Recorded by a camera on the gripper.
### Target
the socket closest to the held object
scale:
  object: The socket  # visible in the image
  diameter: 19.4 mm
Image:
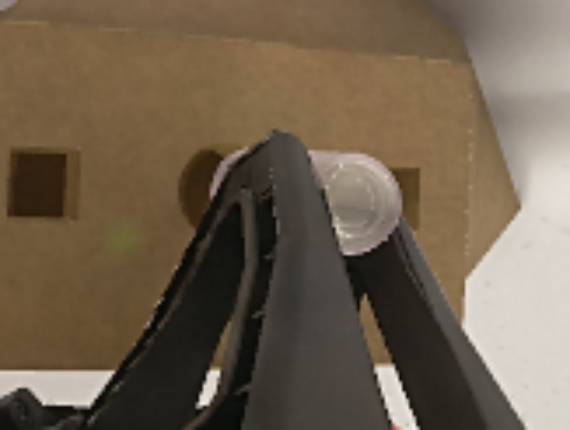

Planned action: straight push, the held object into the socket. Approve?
Not yet. Swing the held object's tail end 3° up in the image and 8° toward the camera, pivoting on its leading end. Shift the held object 0.16 cm away from the camera. Then slide it straight in.
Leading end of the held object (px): (249, 191)
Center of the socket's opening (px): (226, 191)
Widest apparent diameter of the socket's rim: 98 px
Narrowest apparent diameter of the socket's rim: 93 px
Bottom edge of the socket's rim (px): (226, 240)
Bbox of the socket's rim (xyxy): [178, 142, 272, 240]
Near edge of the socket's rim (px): (178, 192)
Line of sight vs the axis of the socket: 17°
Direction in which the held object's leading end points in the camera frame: [-0.50, -0.05, 0.87]
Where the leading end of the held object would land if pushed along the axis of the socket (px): (218, 191)
